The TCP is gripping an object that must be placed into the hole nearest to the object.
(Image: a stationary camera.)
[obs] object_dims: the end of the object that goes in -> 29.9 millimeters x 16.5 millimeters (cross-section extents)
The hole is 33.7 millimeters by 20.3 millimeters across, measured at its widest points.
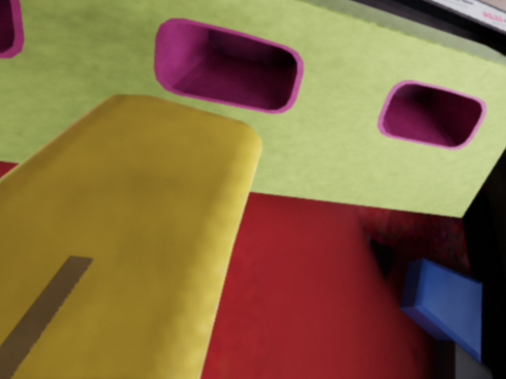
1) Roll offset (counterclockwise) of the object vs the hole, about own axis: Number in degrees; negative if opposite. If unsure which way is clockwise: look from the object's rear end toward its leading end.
-6
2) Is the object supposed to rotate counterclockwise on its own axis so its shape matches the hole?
yes
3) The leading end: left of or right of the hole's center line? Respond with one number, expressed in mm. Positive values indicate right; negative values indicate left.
-1.2
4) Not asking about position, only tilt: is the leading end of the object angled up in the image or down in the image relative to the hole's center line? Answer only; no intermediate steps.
up
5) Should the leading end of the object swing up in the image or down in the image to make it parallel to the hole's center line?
down
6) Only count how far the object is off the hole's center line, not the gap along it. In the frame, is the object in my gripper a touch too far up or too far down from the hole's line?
down
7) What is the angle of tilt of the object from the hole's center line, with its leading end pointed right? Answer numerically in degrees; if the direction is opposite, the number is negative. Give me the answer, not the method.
6
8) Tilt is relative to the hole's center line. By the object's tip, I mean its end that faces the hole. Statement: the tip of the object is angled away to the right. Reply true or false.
true
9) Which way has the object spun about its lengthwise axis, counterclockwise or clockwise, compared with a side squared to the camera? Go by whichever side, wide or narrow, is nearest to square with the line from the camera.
counterclockwise
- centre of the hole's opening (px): (232, 70)
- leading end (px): (194, 126)
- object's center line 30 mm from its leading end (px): (69, 315)
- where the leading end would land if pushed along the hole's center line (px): (229, 78)
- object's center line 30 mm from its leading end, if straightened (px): (78, 288)
